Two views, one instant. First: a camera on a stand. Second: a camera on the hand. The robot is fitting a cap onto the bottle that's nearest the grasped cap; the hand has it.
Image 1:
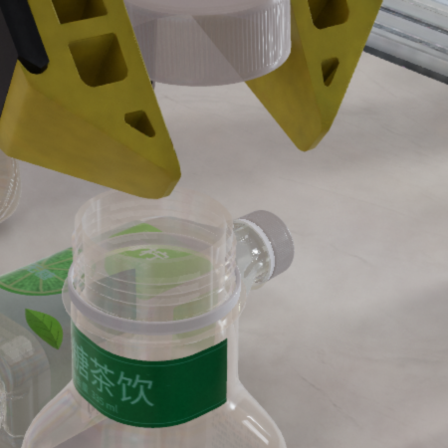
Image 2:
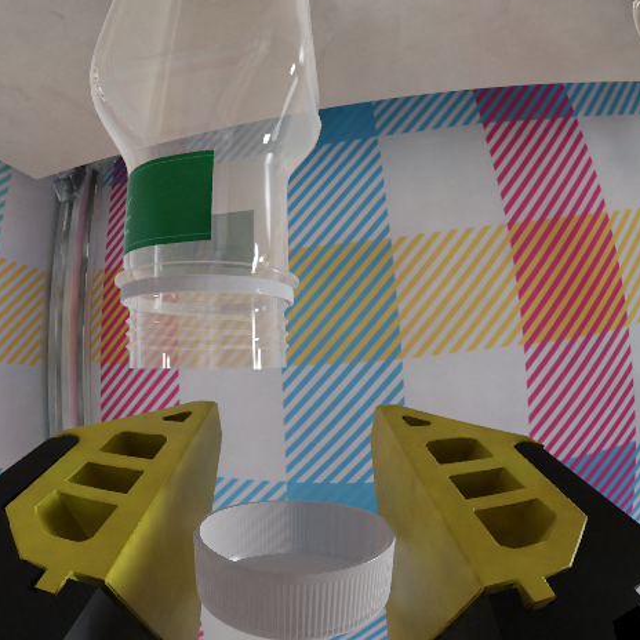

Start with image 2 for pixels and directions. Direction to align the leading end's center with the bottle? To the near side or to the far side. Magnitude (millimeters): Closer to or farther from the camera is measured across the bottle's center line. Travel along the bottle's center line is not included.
Far side, 12.9 mm
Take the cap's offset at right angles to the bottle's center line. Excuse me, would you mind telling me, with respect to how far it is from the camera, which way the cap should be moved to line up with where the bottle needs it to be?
Farther from the camera
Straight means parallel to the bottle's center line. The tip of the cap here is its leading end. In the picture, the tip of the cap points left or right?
right
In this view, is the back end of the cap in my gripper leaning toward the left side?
Yes
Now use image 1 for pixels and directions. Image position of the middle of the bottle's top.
(154,221)
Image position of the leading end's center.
(200,47)
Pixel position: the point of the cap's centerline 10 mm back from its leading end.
(198,3)
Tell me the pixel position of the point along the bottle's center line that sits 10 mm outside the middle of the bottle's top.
(154,182)
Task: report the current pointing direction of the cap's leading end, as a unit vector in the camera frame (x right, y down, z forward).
[-0.05, 0.77, 0.63]
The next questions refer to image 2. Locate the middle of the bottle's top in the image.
(208,368)
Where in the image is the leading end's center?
(294,529)
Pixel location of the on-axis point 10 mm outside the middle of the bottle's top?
(209,412)
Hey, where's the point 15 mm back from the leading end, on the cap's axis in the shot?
(293,588)
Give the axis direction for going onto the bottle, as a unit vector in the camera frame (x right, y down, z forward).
[-0.05, -0.96, 0.28]
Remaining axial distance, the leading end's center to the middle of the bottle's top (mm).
34.4 mm
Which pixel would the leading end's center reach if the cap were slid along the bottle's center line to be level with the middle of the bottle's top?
(285,367)
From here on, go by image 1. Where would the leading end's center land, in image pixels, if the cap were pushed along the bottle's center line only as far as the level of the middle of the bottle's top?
(198,184)
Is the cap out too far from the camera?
Yes
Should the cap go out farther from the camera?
No
